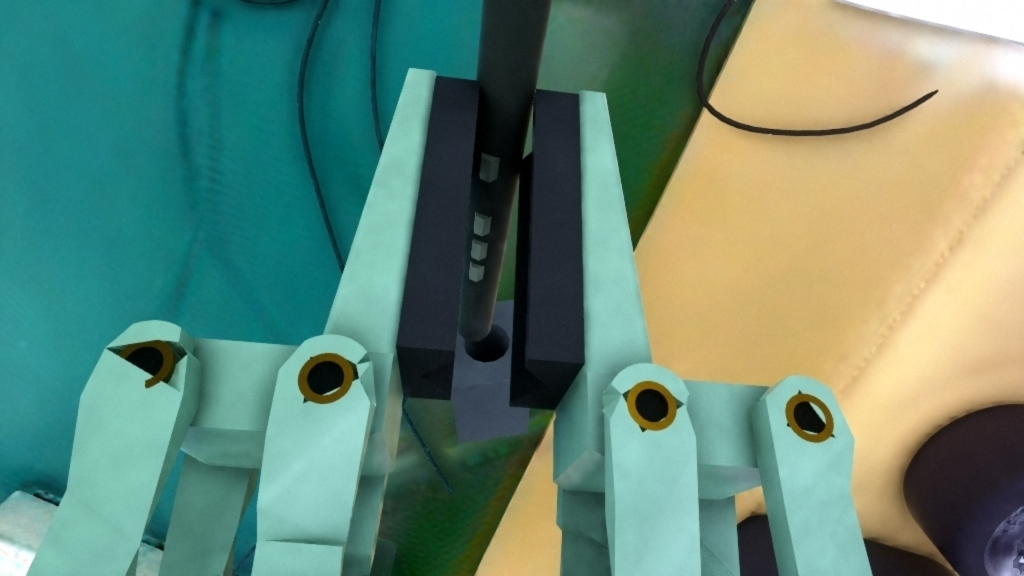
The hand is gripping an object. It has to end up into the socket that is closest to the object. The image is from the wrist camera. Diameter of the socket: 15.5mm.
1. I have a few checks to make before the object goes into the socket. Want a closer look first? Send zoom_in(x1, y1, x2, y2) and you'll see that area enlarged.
zoom_in(370, 250, 570, 450)
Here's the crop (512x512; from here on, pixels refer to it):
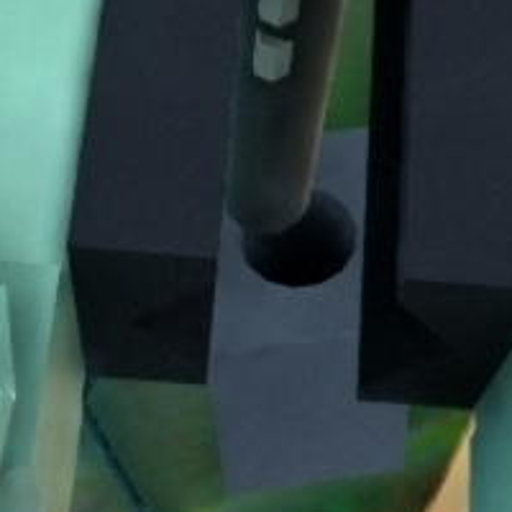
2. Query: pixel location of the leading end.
(264, 200)
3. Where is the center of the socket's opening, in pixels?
(298, 235)
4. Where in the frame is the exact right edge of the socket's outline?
(357, 232)
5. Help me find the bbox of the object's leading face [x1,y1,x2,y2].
[220, 162, 308, 239]
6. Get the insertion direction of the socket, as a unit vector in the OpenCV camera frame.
[-0.02, 0.61, 0.79]
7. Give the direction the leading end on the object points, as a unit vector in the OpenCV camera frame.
[-0.12, 0.52, 0.84]
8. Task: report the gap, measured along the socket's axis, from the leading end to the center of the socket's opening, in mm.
14 mm
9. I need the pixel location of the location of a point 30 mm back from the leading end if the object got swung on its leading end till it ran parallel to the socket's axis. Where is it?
(254, 40)
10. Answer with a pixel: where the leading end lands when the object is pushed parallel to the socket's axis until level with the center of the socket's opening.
(268, 262)
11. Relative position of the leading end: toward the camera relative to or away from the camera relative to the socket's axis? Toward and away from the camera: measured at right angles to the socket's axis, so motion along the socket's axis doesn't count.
toward
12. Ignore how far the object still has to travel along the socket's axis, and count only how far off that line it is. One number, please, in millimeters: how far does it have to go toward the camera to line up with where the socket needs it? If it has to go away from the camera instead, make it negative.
-4 mm
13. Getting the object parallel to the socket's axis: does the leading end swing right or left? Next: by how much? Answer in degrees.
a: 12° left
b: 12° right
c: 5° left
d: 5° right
d
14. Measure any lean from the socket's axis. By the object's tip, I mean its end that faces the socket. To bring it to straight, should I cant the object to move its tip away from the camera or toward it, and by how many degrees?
Tip toward the camera, 6°
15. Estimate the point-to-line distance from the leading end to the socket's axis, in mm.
5 mm
